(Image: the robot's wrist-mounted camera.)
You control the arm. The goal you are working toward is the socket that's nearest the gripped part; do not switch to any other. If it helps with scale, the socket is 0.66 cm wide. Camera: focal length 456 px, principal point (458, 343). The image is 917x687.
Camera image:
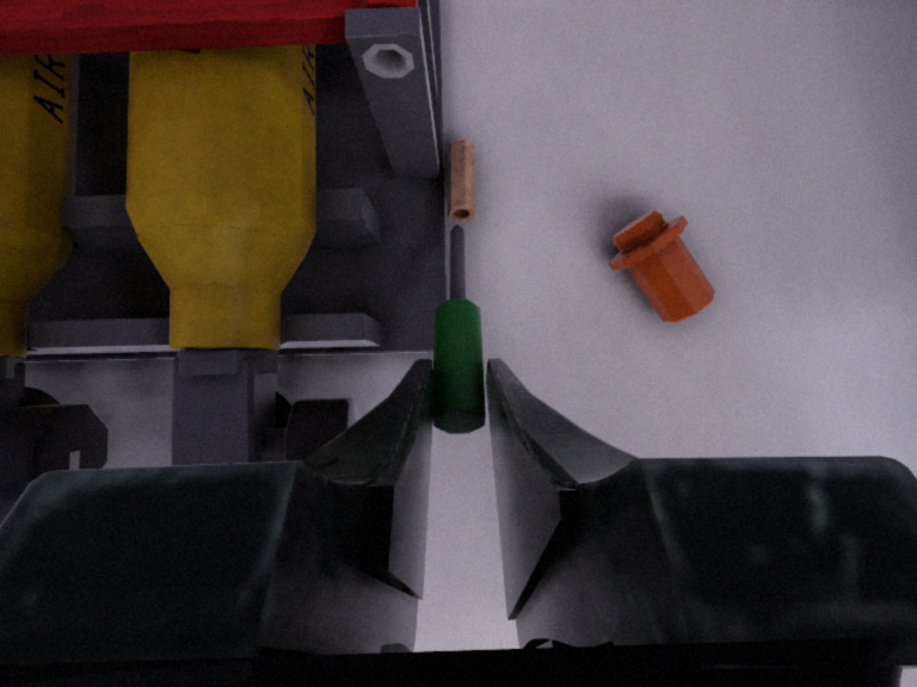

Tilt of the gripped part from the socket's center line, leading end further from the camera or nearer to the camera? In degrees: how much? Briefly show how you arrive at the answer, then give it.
If it were straight, the gripped part would be seen about 58° from end-on
It's seen about 38° from end-on
Its rear end leans 58 - 38 = 20° nearer to the camera, so its leading end points further from the camera
Answer: 20 degrees further
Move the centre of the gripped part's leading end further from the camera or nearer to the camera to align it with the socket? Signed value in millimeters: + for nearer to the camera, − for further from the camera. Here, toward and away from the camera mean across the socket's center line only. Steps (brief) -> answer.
Leading end at (457, 226), socket at (461, 214)
Gap along the axis ≈ 5.0 mm
Pushed straight in, it lands at (457, 216)
Its miss has a component of 2.5 px further from the camera
Scale that way ≈ 1.32 px/mm
Offset = 2.5 / 1.32 = 1.9 mm
Answer: 1.9
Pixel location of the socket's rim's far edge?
(461, 218)
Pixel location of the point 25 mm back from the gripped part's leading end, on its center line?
(457, 266)
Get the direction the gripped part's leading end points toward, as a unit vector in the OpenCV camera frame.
[-0.01, -0.79, 0.62]
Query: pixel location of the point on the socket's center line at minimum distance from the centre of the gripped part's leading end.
(461, 224)
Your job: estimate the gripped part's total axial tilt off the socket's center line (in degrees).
21
